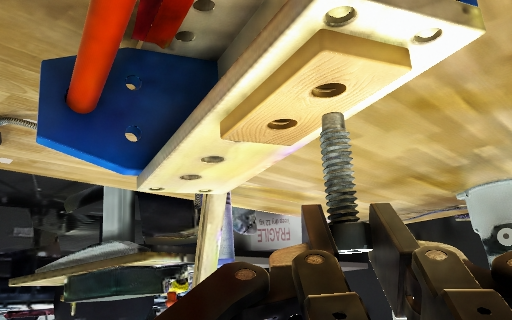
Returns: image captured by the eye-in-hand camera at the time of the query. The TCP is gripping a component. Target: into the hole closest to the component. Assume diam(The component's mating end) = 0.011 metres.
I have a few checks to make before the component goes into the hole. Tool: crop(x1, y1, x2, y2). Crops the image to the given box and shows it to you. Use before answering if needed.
crop(210, 20, 420, 230)
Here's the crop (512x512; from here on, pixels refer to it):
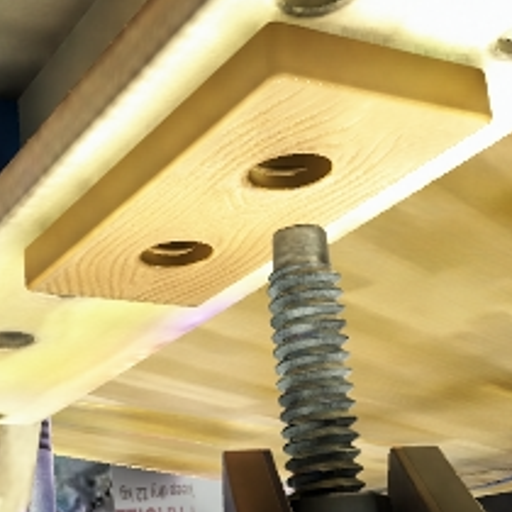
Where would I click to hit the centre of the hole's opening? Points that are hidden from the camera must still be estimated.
(290, 173)
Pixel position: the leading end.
(298, 231)
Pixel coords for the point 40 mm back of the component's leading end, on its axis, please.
(326, 489)
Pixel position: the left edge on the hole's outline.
(247, 179)
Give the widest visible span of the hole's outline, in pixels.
87 px
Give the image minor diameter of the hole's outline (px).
35 px
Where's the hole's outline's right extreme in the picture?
(333, 166)
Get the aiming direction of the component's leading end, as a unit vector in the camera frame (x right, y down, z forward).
[-0.06, -0.96, 0.26]
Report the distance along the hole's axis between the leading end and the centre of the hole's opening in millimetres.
11 mm
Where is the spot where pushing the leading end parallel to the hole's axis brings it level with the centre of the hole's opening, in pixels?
(290, 167)
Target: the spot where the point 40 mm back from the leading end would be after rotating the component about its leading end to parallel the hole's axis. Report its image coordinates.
(331, 487)
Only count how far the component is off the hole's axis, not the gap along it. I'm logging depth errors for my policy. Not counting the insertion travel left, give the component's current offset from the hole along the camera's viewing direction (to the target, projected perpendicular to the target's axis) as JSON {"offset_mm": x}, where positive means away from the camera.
{"offset_mm": -2}
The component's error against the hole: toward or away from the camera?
Toward
